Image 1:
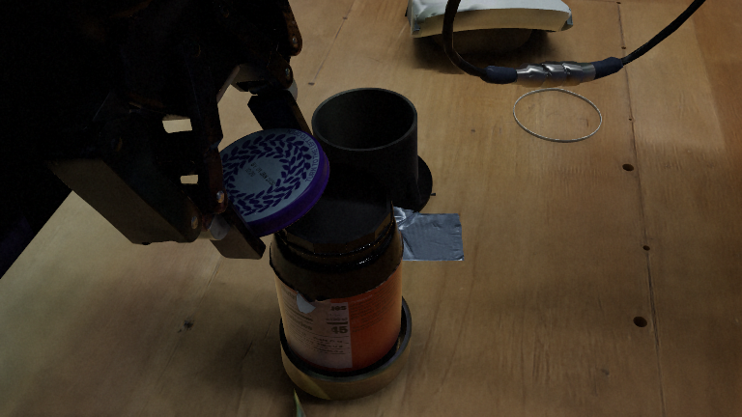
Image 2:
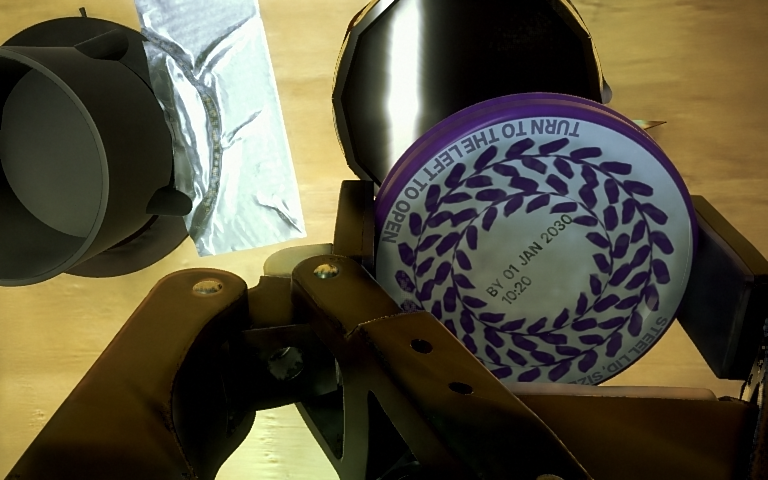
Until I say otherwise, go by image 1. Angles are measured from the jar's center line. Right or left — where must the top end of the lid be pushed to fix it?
It must be pushed to the right.
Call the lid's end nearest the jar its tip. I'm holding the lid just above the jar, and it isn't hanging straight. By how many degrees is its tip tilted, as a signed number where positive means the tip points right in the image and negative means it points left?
15°
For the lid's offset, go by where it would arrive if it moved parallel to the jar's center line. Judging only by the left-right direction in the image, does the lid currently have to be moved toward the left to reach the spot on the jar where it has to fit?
No
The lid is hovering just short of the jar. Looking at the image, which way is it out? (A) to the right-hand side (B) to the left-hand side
B
